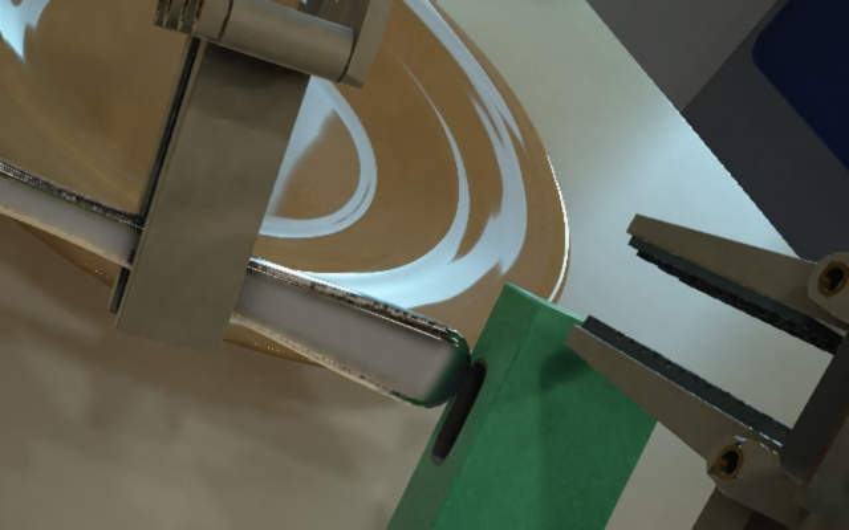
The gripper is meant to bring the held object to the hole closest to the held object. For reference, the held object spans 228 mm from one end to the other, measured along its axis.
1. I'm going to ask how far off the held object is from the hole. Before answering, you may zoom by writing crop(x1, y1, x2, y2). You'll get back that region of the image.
crop(250, 180, 570, 500)
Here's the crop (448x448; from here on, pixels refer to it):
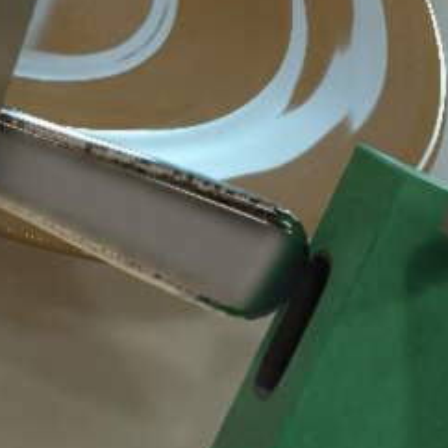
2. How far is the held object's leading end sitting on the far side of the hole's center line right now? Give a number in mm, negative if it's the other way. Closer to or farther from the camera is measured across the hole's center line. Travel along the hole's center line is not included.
3.1
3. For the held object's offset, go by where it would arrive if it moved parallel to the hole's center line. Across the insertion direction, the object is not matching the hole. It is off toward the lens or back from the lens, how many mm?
Back from the lens, 3.1 mm.
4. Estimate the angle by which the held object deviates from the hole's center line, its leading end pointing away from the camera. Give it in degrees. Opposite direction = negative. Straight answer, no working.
0
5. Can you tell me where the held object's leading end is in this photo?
[297, 280]
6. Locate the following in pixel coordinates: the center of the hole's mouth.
[293, 325]
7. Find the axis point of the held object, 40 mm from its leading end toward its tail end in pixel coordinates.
[65, 182]
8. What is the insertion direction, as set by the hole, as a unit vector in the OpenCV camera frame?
[0.86, 0.39, 0.34]
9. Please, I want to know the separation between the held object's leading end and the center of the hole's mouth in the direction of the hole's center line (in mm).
0.9 mm
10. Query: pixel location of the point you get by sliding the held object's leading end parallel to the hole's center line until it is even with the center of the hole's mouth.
[302, 282]
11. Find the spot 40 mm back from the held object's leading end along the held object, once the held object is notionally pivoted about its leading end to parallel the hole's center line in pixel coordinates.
[66, 180]
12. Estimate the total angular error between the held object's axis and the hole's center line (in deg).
0°
